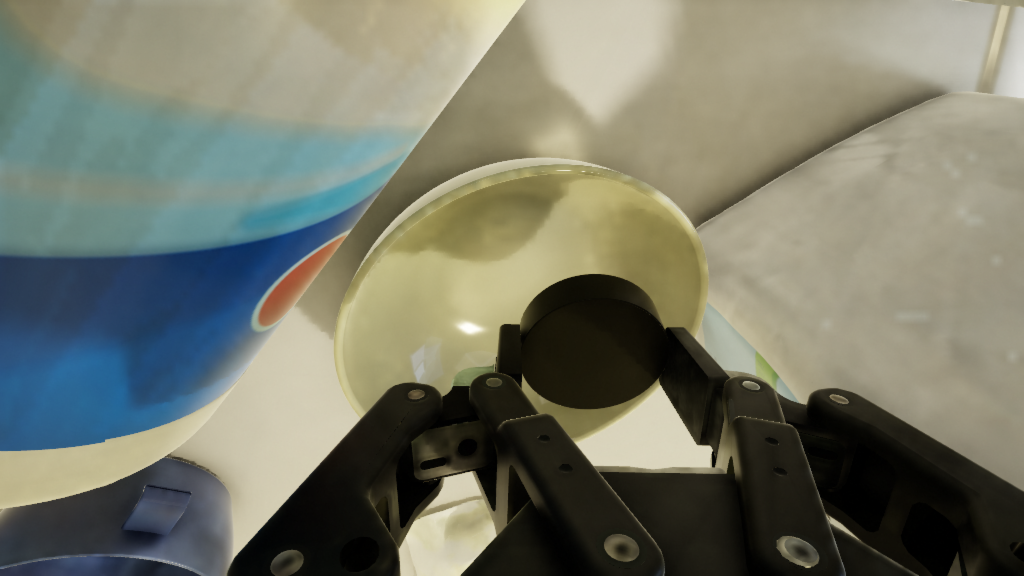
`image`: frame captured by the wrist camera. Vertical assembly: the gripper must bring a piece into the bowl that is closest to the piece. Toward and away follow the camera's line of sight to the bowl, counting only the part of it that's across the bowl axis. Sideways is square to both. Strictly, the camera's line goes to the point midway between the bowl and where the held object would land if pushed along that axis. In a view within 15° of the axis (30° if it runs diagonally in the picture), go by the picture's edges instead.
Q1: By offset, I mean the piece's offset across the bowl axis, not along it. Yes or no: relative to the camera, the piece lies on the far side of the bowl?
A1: No
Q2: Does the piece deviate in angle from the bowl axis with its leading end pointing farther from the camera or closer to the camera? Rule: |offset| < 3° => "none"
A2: Farther
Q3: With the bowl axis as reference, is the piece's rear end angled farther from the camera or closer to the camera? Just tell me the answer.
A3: Closer
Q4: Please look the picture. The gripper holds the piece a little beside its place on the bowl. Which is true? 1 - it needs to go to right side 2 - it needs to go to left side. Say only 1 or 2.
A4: 2
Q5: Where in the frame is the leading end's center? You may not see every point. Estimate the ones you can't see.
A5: (588, 331)
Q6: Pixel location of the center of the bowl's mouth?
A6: (533, 346)
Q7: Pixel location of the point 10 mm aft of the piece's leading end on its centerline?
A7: (592, 350)
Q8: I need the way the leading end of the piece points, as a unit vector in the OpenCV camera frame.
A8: [0.00, -0.57, 0.82]
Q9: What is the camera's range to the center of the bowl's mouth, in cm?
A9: 18.3 cm
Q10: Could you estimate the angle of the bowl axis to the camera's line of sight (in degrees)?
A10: 46°
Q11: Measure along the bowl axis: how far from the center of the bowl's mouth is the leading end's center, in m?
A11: 0.0088 m
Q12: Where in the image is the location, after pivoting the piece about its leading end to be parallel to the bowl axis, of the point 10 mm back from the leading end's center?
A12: (599, 351)
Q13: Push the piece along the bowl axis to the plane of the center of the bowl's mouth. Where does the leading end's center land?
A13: (579, 315)
